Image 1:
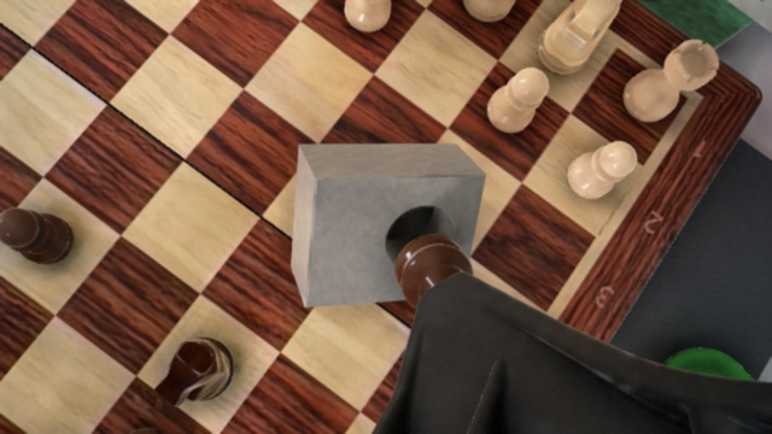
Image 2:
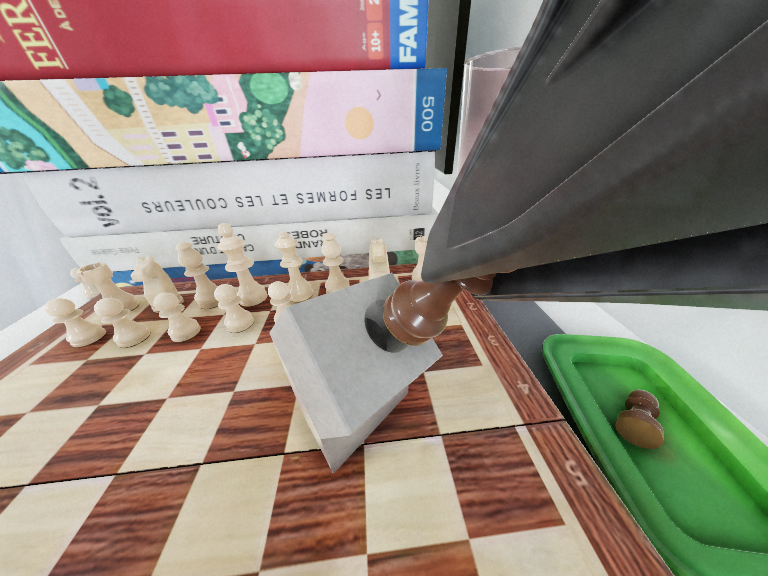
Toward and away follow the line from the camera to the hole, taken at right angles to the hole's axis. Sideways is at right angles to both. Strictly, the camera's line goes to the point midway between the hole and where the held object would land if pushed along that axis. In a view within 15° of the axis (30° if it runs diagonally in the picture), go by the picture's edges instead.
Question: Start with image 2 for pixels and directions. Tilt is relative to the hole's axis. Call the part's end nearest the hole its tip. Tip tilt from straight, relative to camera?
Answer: 4° away from the camera.
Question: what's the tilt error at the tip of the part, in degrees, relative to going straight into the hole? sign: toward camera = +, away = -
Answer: -4°
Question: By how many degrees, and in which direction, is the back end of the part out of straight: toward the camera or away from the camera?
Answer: 4°, toward the camera
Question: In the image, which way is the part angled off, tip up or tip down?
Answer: Tip down
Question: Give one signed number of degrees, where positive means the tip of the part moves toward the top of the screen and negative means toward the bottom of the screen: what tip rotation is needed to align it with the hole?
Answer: 5
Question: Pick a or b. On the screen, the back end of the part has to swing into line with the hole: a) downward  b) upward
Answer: a
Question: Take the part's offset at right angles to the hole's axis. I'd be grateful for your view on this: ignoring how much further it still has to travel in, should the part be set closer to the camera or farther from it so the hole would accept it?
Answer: farther
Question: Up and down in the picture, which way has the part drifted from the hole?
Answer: Down
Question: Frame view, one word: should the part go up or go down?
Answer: up
